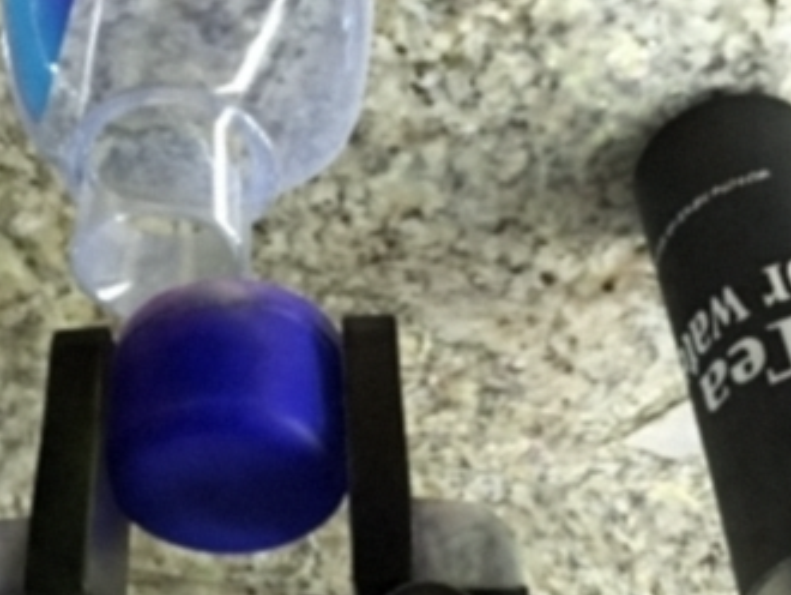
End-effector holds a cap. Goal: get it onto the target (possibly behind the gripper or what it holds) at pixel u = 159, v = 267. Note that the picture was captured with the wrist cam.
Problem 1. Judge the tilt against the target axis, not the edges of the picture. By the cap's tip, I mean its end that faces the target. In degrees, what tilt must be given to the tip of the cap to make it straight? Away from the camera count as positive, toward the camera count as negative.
-5.6°
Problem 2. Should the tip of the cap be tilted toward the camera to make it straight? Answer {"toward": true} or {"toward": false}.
{"toward": true}
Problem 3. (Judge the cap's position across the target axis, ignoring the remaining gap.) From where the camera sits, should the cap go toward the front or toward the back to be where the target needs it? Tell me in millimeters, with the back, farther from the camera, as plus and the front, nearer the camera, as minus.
-1.8 mm
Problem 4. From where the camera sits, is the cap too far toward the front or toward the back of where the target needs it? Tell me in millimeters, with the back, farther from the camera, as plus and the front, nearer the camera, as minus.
+1.8 mm
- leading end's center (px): (230, 363)
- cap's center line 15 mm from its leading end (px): (226, 452)
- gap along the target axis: 14.6 mm
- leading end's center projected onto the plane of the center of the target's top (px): (233, 280)
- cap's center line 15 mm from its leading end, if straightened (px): (227, 459)
